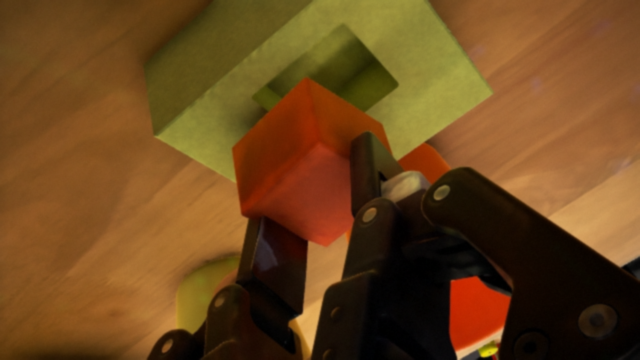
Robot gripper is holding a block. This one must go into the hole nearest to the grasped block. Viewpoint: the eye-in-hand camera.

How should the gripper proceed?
Swing the block's tail end 6° right, pivoting on its leading end. Twist it 10° clockwise, as seen from its tail end. Move the block 11.9 mm right and 5.6 mm closer to the camera. Then slide it straight in.
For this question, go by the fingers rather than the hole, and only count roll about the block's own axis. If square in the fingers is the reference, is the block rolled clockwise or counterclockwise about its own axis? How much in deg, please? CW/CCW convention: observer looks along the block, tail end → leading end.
10° counterclockwise
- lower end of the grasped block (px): (308, 135)
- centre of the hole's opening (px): (328, 90)
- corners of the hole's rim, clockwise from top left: (249, 97), (342, 21), (402, 84), (317, 148)
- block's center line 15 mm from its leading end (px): (315, 169)
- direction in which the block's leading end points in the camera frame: [-0.18, -0.77, 0.62]
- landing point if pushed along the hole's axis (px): (300, 115)
